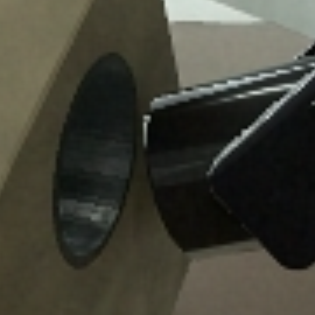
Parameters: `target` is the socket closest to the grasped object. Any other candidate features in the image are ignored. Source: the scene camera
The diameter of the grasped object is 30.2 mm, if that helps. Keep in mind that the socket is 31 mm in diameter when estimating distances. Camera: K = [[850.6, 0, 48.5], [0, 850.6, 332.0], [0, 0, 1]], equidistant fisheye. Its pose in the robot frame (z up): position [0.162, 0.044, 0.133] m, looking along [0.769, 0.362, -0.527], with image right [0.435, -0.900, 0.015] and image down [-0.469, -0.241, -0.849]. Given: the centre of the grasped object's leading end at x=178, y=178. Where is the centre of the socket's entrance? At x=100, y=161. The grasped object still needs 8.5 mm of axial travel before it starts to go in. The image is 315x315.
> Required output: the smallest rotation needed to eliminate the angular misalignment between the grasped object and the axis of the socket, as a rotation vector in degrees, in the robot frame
[23, 0, -2]
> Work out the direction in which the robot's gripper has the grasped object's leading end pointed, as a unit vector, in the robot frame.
[-0.04, 0.92, -0.40]
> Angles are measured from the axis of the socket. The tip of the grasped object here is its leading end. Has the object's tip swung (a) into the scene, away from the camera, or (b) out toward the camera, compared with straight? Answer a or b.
a
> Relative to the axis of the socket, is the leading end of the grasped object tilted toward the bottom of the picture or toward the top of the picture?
down
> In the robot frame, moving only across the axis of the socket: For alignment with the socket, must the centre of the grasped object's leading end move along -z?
no
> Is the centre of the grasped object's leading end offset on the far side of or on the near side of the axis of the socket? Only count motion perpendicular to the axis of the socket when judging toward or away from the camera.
far side
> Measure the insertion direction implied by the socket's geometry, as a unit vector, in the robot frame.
[0.00, 1.00, 0.00]
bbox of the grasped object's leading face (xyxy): [141, 95, 210, 261]
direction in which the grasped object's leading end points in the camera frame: [-0.85, 0.14, 0.51]
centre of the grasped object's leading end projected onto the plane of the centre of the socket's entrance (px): x=134, y=169
